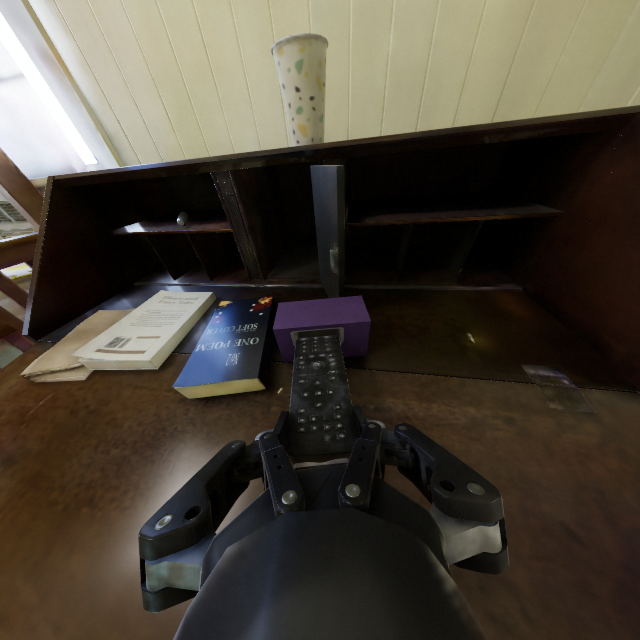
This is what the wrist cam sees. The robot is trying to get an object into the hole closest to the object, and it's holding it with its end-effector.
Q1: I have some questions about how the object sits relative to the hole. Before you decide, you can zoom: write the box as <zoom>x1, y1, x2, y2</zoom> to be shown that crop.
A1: <zoom>210, 260, 450, 500</zoom>
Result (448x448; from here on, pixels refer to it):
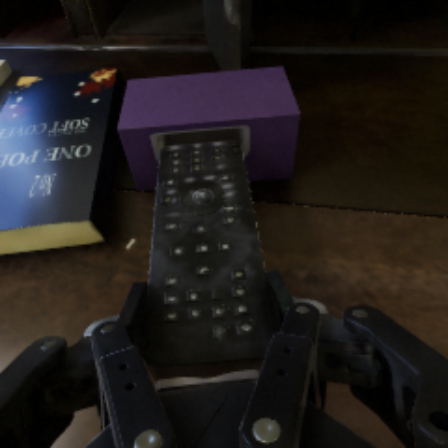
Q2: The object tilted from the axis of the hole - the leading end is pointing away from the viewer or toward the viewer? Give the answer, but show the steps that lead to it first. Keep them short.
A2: If it were straight, the object would be seen about 47° from end-on
It's seen about 43° from end-on
Its tail end leans 47 - 43 = 4° toward the viewer, so its leading end points away from the viewer
=> Away
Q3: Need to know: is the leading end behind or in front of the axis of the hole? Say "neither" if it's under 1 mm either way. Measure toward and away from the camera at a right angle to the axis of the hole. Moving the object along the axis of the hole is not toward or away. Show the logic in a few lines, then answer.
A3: Leading end at (201, 153), hole at (201, 145)
Gap along the axis ≈ 6.0 mm
Pushed straight in, it lands at (201, 147)
Its miss has a component of 2.4 px away from the viewer
Scale that way ≈ 0.94 px/mm
Offset = 2.4 / 0.94 = 2.6 mm
=> Behind
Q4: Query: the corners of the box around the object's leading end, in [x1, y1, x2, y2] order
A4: [162, 139, 238, 167]
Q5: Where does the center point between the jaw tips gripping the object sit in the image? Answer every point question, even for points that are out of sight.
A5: (207, 291)
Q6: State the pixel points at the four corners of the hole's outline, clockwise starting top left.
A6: (155, 134), (243, 127), (243, 155), (162, 162)
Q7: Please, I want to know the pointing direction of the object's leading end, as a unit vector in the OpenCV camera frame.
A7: [-0.04, -0.59, 0.80]
